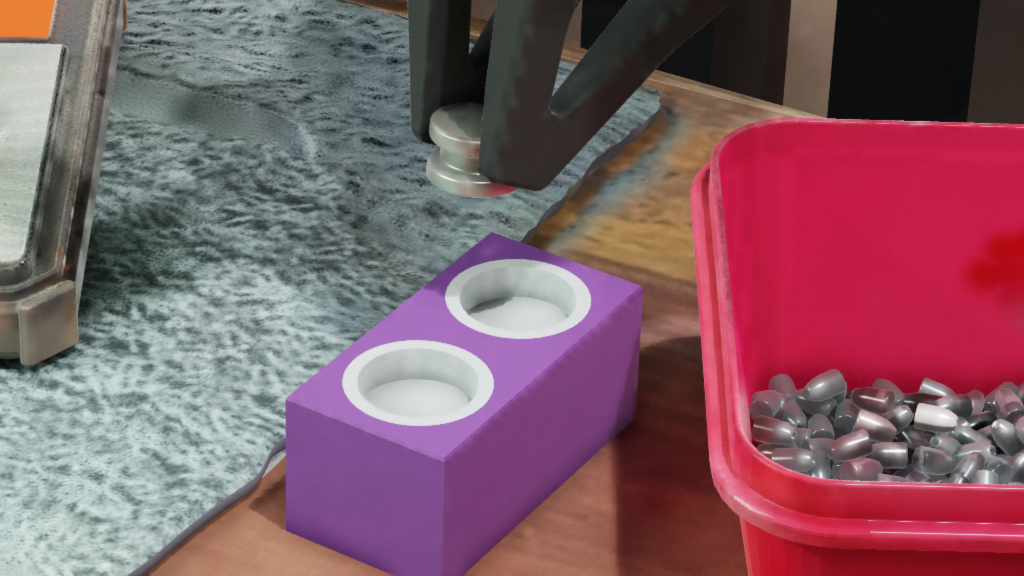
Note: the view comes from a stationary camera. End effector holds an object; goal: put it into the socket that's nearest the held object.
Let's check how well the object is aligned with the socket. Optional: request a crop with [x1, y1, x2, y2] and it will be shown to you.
[300, 60, 660, 420]
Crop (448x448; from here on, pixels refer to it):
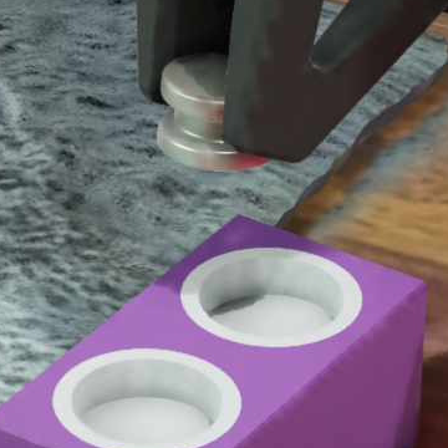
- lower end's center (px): (217, 146)
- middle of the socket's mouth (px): (271, 296)
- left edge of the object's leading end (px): (156, 141)
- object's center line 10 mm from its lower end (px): (222, 81)
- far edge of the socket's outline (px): (272, 257)
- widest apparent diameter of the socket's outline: 147 px
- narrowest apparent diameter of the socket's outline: 80 px
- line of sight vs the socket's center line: 57.0 degrees
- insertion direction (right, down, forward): [-0.03, 0.84, 0.54]
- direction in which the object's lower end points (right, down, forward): [-0.08, 0.89, 0.46]
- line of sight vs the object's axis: 64.3 degrees
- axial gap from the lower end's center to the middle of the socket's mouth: 22.3 mm
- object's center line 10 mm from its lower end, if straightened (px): (218, 84)
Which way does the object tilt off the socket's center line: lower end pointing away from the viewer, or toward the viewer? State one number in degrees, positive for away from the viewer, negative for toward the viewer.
-5.5
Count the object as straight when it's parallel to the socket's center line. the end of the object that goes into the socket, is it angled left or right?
left
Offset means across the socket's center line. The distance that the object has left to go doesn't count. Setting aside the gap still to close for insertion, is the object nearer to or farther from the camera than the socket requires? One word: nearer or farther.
farther
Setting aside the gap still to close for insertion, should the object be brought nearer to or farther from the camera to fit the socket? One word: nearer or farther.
nearer
